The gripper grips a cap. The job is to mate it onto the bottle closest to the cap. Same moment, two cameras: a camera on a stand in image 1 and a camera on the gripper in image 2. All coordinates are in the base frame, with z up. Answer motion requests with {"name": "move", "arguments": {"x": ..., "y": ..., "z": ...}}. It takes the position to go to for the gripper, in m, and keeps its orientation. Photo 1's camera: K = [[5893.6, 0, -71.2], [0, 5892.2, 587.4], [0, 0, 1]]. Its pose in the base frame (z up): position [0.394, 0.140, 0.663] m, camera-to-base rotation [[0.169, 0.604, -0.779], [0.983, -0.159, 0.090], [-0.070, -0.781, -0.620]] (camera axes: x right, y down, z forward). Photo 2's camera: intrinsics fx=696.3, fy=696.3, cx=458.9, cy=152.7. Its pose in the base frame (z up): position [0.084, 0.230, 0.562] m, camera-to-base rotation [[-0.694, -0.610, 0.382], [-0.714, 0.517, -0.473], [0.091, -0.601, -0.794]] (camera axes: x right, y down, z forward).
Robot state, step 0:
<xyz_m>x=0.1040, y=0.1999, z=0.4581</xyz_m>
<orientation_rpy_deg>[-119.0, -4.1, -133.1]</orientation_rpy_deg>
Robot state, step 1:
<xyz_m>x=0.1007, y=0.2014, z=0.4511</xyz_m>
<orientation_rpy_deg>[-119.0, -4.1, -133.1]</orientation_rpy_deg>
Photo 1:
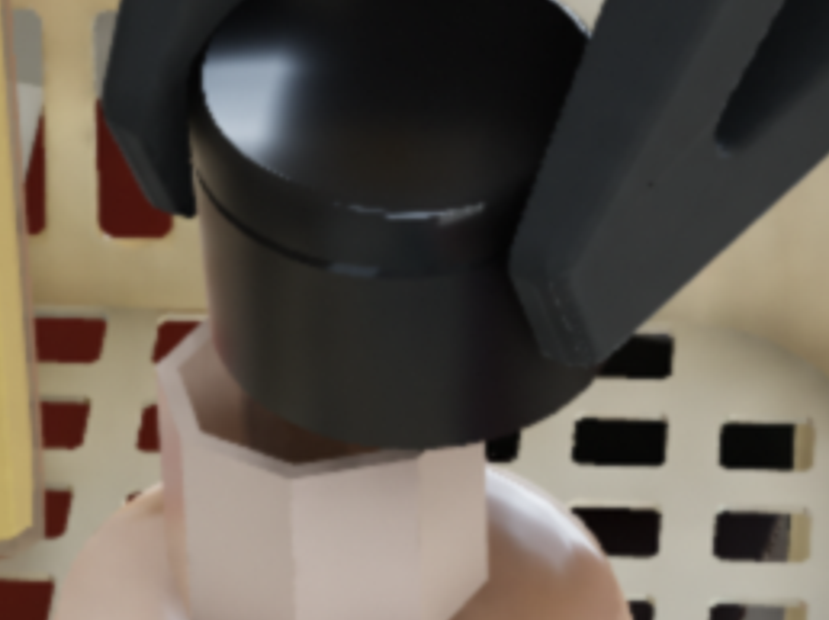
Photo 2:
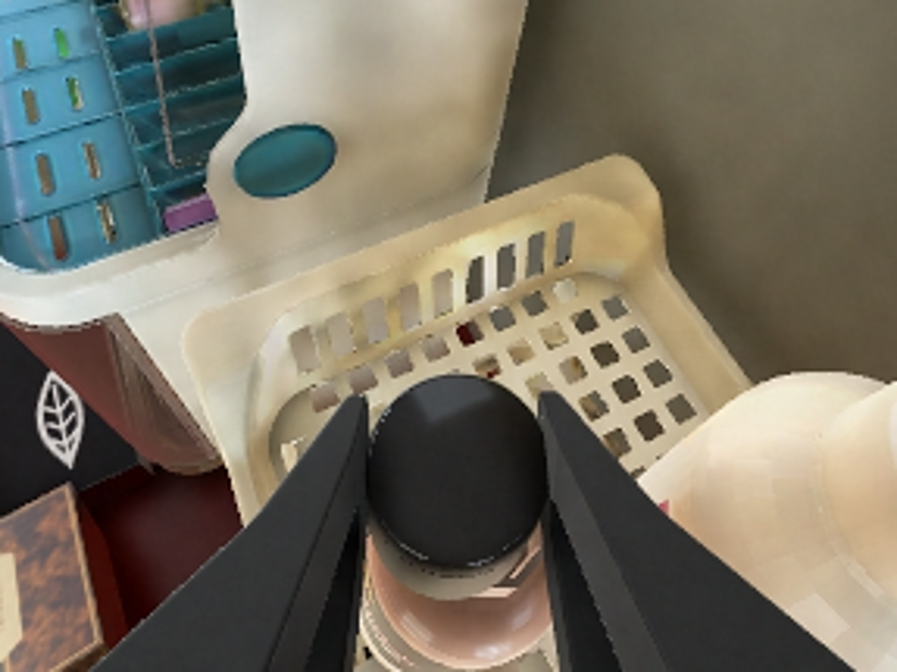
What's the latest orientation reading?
[-119.0, -4.1, -133.1]
